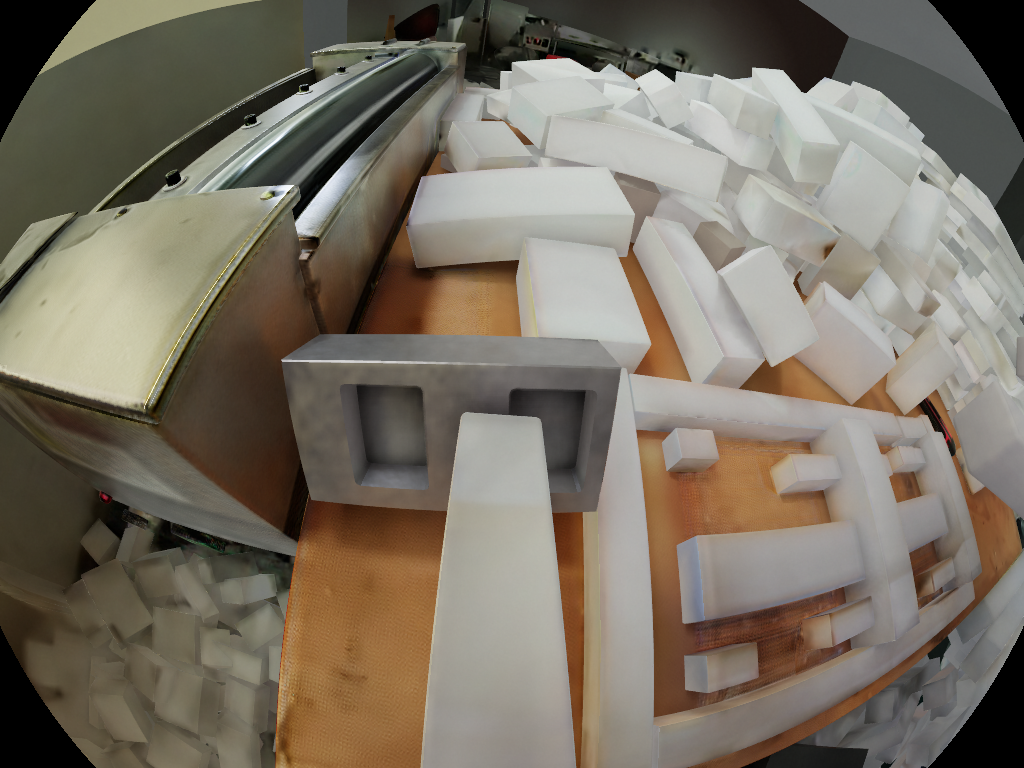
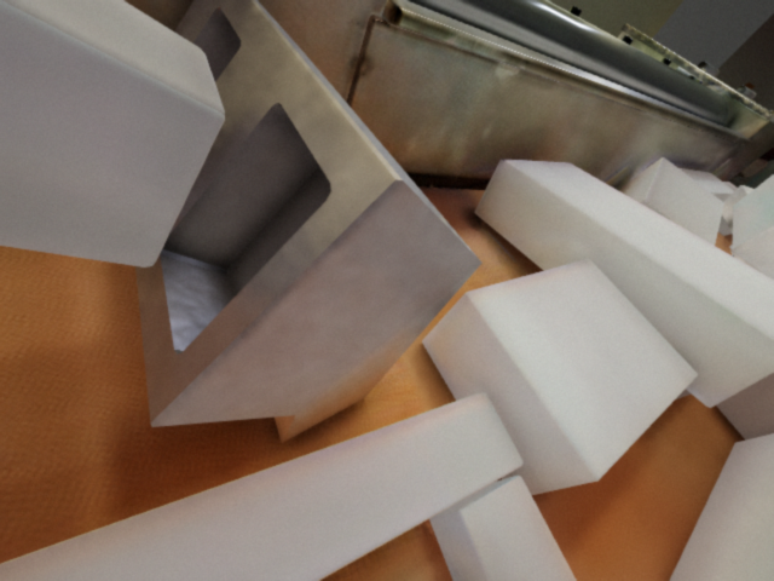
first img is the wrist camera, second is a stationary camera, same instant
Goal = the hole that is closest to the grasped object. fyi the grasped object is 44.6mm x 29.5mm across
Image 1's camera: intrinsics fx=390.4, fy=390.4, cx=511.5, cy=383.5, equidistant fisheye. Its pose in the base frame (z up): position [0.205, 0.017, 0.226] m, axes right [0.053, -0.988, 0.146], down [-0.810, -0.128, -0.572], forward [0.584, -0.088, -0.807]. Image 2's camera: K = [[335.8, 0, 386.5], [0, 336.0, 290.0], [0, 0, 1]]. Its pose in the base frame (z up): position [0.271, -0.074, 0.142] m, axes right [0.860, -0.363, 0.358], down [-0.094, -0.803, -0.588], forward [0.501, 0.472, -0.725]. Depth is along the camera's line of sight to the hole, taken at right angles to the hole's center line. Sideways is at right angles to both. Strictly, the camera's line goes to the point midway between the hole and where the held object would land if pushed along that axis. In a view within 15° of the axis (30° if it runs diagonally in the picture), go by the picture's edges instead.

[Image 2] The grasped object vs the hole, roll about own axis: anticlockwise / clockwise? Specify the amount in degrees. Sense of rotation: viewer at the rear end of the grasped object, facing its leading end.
Clockwise, 3°
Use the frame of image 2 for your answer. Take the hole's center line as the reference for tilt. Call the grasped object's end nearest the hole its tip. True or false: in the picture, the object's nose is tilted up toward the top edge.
True
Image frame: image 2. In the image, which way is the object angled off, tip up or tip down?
Tip up
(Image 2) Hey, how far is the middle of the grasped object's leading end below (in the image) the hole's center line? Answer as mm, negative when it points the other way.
-7.7
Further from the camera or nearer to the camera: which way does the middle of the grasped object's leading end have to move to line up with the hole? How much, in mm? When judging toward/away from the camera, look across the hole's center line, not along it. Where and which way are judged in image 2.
Nearer, 20.2 mm
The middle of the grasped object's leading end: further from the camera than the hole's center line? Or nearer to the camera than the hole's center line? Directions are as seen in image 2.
Further
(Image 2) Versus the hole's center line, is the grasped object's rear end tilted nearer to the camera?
No
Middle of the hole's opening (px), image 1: (549, 445)
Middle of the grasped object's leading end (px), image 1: (497, 457)
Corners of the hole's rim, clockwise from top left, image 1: (509, 388), (598, 390), (582, 492), (505, 492)
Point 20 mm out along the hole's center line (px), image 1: (555, 472)
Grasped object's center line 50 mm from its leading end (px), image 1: (495, 565)
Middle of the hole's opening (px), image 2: (227, 225)
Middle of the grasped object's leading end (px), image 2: (180, 165)
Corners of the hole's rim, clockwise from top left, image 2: (277, 99), (335, 190), (175, 359), (158, 248)
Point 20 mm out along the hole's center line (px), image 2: (120, 179)
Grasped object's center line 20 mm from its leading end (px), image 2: (64, 122)
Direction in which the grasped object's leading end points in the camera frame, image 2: [0.66, 0.13, 0.74]
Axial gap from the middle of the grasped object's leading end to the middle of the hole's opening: 6.0 mm
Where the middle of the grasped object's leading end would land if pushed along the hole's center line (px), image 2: (204, 178)
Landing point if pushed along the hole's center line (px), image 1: (497, 449)
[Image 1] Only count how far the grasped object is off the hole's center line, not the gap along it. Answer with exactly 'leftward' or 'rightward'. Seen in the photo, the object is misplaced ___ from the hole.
leftward
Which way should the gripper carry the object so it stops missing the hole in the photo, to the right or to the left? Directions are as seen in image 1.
It should carry it to the right.
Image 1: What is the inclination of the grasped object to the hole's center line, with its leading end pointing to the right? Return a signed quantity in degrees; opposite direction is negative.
2
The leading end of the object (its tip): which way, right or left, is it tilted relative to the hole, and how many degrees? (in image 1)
Right, 2°
